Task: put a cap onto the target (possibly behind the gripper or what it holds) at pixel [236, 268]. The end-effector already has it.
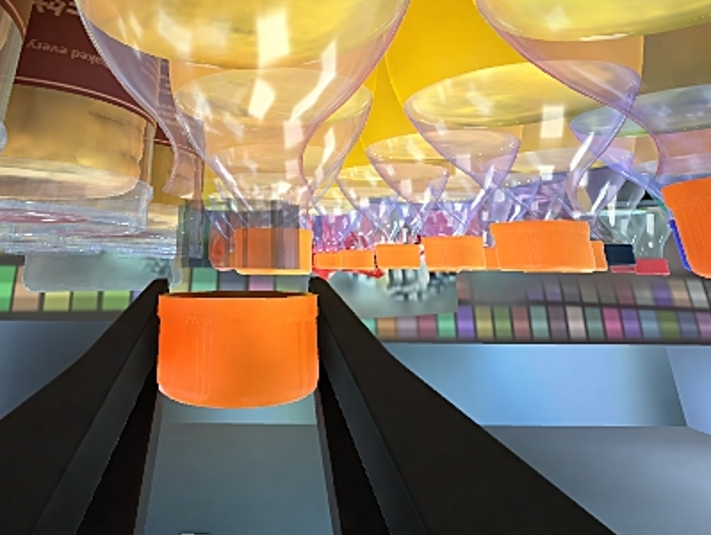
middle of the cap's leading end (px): (238, 294)
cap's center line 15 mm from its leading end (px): (238, 382)
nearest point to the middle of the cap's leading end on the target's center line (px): (236, 293)
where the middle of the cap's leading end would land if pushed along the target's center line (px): (238, 268)
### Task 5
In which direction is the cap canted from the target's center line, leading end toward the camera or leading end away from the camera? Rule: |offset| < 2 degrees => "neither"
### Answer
neither
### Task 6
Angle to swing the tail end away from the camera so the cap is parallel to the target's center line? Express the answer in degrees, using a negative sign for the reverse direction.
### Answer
0
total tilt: 1 degree
